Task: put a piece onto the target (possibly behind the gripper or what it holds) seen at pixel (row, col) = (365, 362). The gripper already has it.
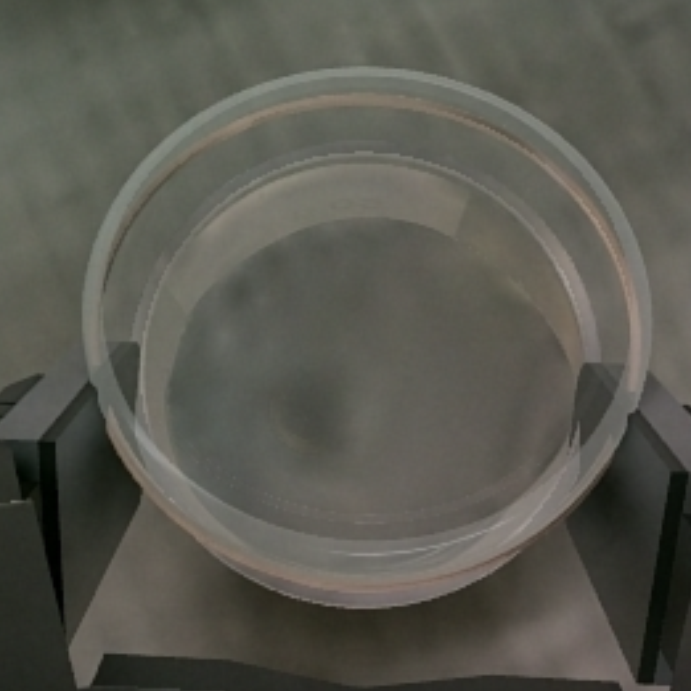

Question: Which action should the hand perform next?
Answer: Swing the piece's tail end 15° toward the bottom of the picture, pivoting on its bottom. Shift the piece 4 mm toward the bottom of the picture. Then push it straight on.
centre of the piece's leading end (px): (363, 318)
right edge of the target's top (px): (606, 363)
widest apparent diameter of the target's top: 481 px
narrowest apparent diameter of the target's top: 468 px
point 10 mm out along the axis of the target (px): (364, 350)
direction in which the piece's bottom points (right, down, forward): [0.02, 0.40, 0.92]
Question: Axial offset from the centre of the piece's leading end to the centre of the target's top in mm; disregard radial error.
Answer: Unclear from nearly end-on: probably 4 to 17 mm. A look from the side would help.
